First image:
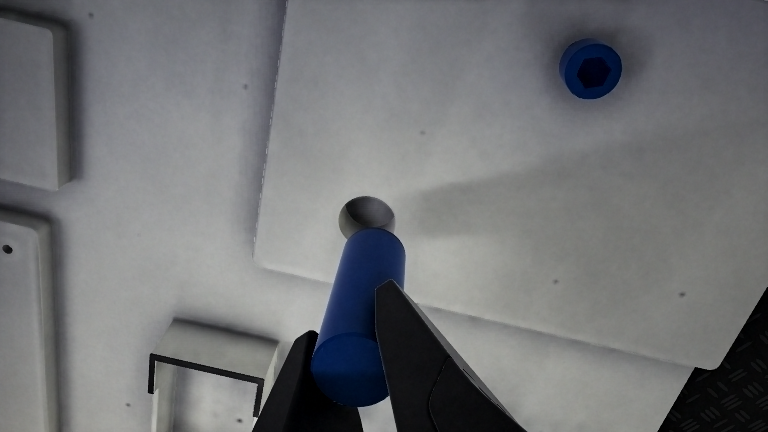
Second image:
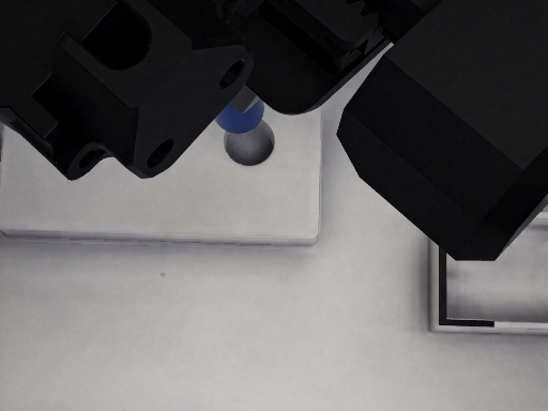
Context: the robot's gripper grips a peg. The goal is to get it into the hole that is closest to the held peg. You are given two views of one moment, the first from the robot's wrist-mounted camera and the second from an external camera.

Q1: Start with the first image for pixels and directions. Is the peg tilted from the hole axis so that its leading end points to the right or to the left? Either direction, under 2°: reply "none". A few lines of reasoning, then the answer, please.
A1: Leading end at (374, 255)
30 mm back along its center line: (363, 316)
If it were straight, that would be at (360, 326)
The difference has a component of 1.4 px to the right
At about 4.73 px/mm, that's 1.4 / 4.73 = 0.3 mm
Its tail end leans asin(0.3 / 30) = 1° that way, so its leading end points to the left
=> none

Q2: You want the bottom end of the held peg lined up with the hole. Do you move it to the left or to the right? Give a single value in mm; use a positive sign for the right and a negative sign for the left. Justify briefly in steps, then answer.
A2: Leading end at (374, 255), hole at (366, 222)
Gap along the axis ≈ 23.6 mm
Pushed straight in, it lands at (382, 216)
Its miss has a component of 13.4 px to the right
Scale that way ≈ 3.41 px/mm
Offset = 13.4 / 3.41 = 3.9 mm
=> -3.9

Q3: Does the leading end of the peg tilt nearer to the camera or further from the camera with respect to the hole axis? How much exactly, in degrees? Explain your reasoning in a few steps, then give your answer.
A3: If it were straight, the peg would be seen about 30° from end-on
It's seen about 26° from end-on
Its tail end leans 30 - 26 = 4° nearer to the camera, so its leading end points further from the camera
=> 4° further

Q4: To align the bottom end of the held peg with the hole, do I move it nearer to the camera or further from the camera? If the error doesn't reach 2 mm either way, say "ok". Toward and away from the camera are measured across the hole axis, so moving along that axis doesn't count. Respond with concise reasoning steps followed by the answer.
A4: The first image: leading end at (374, 255), hole at (366, 222)
The second image: leading end at (238, 108), hole at (249, 140)
Let g be the gap along the axis, d the offset away from the first image's camera, and s the offset to the right in the first image
s ≈ 3.9 mm
In the first image it looks 7.9 mm out along the axis: 0.46 g + 0.89 d - 0.02 s = 7.9
In the second image it looks -3.0 mm across the axis (right is positive): 1.0 d + 0.04 s = -3.0
Solving: g = 23.4 mm, d = -3.2 mm
=> further
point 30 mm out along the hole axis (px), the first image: (353, 276)
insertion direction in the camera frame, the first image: [0.08, -0.44, 0.90]
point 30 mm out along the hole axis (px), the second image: (248, 115)
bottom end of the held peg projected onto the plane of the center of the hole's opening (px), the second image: (239, 129)
